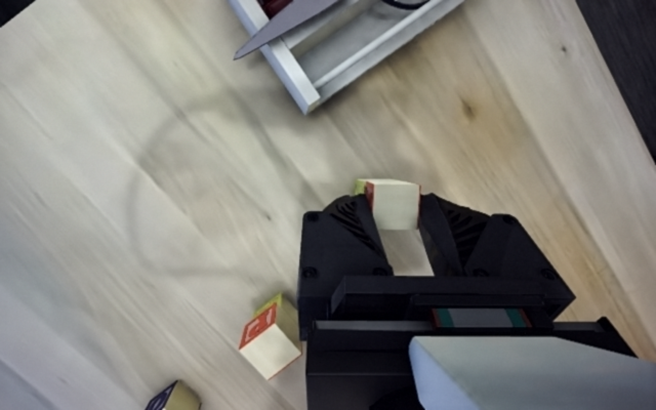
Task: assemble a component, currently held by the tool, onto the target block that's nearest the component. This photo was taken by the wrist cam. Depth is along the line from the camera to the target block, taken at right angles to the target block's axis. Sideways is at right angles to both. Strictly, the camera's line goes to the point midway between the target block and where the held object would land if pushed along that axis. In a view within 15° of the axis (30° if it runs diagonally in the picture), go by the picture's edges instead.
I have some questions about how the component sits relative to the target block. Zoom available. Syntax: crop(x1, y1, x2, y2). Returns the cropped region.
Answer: crop(320, 130, 430, 240)
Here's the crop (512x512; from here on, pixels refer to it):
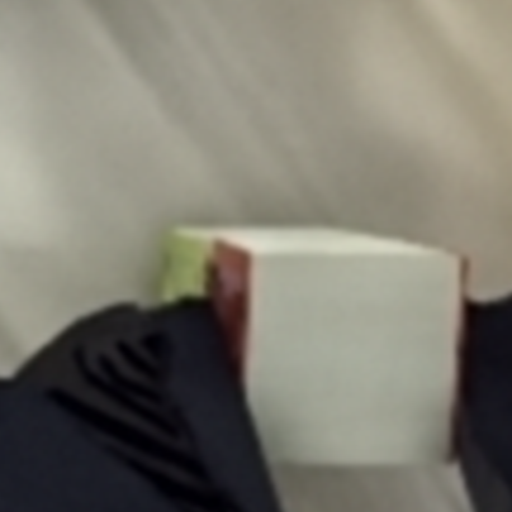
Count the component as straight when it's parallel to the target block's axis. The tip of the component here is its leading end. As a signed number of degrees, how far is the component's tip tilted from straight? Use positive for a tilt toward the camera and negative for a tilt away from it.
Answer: -5°
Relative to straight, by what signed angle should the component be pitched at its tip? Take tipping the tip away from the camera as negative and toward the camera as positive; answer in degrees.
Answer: +5°
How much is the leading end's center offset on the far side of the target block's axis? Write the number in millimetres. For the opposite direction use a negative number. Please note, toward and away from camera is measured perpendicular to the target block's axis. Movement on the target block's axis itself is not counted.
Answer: 0
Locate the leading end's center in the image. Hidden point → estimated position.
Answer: (304, 332)
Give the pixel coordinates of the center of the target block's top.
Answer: (293, 330)
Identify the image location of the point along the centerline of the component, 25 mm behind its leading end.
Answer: (344, 355)
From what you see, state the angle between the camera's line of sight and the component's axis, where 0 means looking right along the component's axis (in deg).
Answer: 15 degrees
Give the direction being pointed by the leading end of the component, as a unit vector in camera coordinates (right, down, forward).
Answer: [-0.03, -0.14, 0.99]
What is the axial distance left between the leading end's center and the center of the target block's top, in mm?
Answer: 4 mm
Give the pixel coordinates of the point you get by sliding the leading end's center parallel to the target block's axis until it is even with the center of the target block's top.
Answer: (296, 329)
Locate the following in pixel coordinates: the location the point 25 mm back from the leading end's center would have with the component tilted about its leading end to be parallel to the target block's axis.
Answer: (362, 357)
